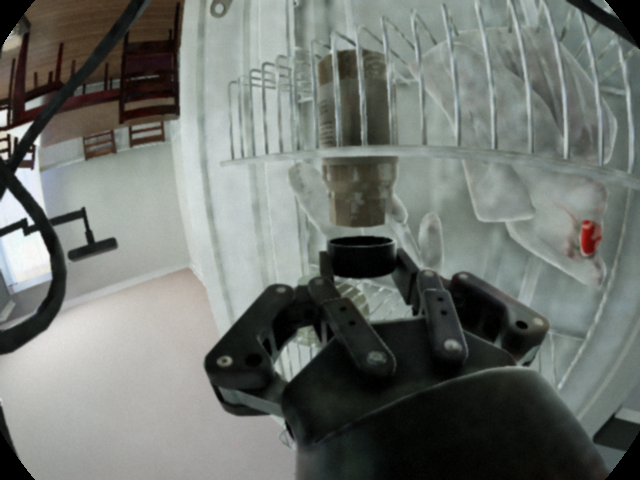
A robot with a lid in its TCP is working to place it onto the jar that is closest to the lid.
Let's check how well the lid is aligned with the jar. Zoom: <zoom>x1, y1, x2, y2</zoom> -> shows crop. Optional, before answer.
<zoom>310, 200, 410, 300</zoom>
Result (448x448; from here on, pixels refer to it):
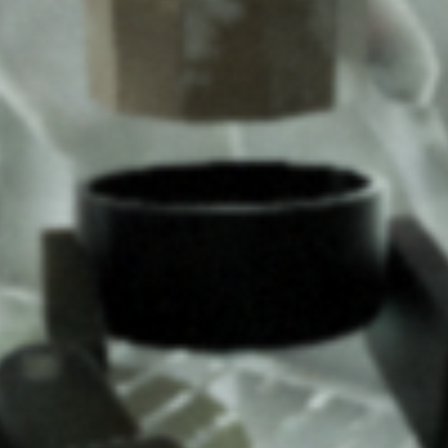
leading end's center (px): [229, 182]
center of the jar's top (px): [227, 85]
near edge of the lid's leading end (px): [229, 210]
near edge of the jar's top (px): [228, 126]
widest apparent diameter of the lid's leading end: 315 px
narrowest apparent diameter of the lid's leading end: 49 px
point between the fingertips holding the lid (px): [221, 280]
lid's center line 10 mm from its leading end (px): [230, 251]
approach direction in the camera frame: [-0.06, -0.94, -0.33]
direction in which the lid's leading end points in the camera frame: [-0.04, -0.99, -0.15]
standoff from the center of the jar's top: 13.4 mm
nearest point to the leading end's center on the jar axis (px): [229, 176]
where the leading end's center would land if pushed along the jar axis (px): [228, 90]
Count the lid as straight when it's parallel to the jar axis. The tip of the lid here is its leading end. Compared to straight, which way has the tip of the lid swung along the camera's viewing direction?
Away from the camera
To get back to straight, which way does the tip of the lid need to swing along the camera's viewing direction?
Toward the camera
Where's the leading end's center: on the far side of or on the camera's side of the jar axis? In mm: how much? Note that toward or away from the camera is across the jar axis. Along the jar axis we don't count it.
Can't tell exactly from this view: somewhere between 5.0 mm to the camera's side and 6.0 mm to the far side. A closer look or another angle would help.
